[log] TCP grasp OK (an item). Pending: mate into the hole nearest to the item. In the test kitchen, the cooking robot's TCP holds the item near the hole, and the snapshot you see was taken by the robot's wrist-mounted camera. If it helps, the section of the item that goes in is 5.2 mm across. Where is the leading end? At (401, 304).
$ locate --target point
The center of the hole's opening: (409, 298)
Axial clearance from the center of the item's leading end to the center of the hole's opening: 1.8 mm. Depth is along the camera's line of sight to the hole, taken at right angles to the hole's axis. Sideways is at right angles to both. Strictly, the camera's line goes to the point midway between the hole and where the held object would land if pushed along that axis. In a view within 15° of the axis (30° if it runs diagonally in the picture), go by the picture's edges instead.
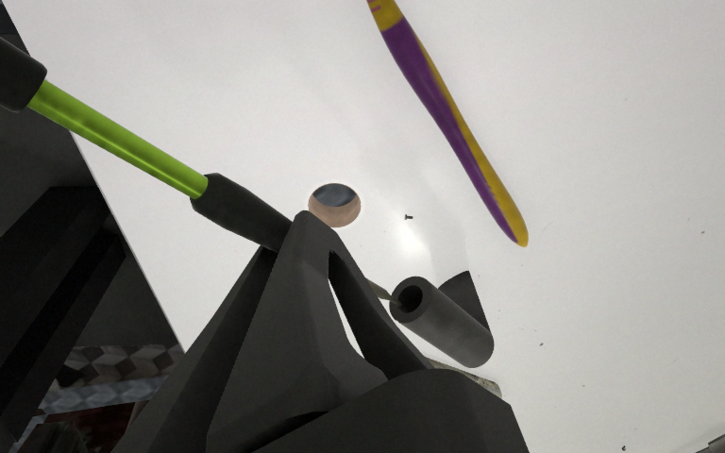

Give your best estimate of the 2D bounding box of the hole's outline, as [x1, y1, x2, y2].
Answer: [397, 285, 422, 313]
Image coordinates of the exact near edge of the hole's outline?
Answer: (419, 305)
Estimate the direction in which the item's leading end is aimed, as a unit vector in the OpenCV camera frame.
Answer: [0.59, 0.42, 0.69]
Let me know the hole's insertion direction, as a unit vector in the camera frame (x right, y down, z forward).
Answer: [0.61, 0.50, 0.62]
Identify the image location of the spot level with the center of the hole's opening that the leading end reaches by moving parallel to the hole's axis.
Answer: (404, 306)
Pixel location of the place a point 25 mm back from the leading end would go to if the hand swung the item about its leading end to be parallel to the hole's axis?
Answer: (358, 274)
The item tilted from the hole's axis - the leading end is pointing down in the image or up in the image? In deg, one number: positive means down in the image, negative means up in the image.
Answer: -3
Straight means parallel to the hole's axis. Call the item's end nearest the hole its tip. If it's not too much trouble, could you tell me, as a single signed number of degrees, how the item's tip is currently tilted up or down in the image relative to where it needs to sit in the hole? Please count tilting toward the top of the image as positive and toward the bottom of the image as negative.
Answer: +3°
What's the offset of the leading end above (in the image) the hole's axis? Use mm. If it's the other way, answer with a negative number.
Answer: -3.4
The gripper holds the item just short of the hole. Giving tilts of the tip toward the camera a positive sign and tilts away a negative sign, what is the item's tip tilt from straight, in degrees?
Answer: -5°
